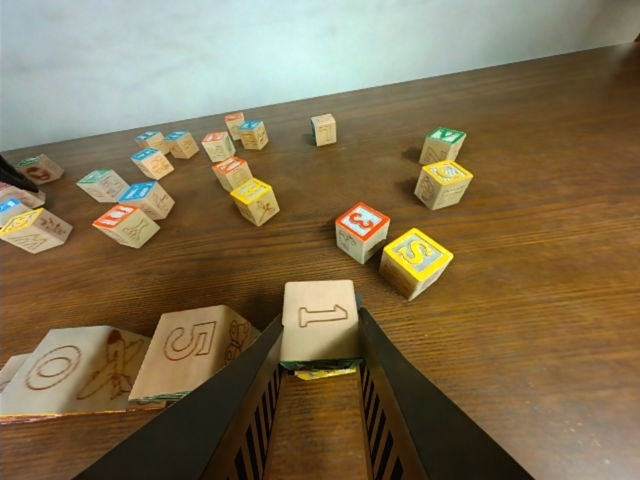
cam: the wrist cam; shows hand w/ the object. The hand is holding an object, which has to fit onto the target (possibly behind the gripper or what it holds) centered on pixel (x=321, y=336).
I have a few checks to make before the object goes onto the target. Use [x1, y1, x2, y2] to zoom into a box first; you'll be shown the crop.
[240, 240, 390, 390]
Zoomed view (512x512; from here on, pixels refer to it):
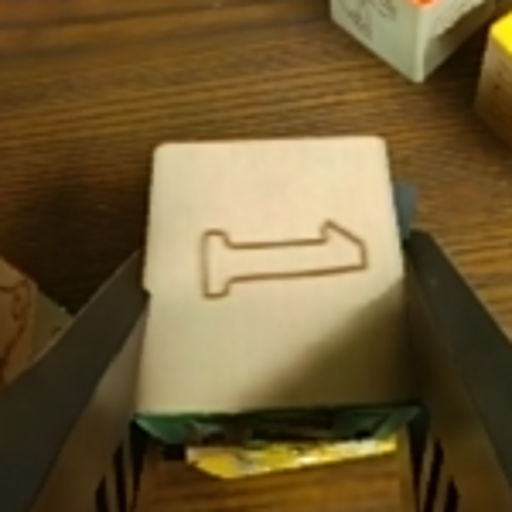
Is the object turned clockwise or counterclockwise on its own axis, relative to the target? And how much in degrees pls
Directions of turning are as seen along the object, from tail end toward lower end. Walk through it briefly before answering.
Across its lower end, its midline runs from [176, 328] to [375, 320]
Matched to the target, that would run from [176, 339] to [373, 309]
So it's rolled about 6° clockwise
Final answer: Clockwise, 6°
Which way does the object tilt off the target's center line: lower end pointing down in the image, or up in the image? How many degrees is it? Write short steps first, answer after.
Lower end at [276, 324]
20 mm back along its center line: [274, 283]
If it were straight, that would be at [258, 284]
The difference has a component of 0.3 px up in the image
At about 8.41 px/mm, that's 0.3 / 8.41 = 0.0 mm
Its tail end leans asin(0.0 / 20) = 0° that way
Final answer: 0°
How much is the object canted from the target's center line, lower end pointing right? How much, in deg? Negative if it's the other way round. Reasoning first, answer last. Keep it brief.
Lower end at [276, 324]
20 mm back along its center line: [274, 283]
If it were straight, that would be at [258, 284]
The difference has a component of 16.0 px right
At about 8.01 px/mm, that's 16.0 / 8.01 = 2.0 mm
Its tail end leans asin(2.0 / 20) = 6° that way, so its lower end points left
Final answer: -6
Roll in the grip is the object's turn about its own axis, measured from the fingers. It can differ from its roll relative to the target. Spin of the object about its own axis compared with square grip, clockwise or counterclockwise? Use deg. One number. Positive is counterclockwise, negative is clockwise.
2
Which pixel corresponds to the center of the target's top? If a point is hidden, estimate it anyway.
[279, 328]
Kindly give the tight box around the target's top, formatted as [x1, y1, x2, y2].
[178, 215, 402, 464]
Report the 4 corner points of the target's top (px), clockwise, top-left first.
[178, 246], [356, 215], [402, 427], [187, 464]
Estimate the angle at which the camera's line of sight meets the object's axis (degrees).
13°
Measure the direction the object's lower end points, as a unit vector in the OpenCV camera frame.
[0.01, 0.63, 0.78]
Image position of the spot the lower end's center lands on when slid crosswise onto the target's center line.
[277, 322]
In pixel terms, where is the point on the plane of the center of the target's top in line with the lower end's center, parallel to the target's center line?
[278, 329]
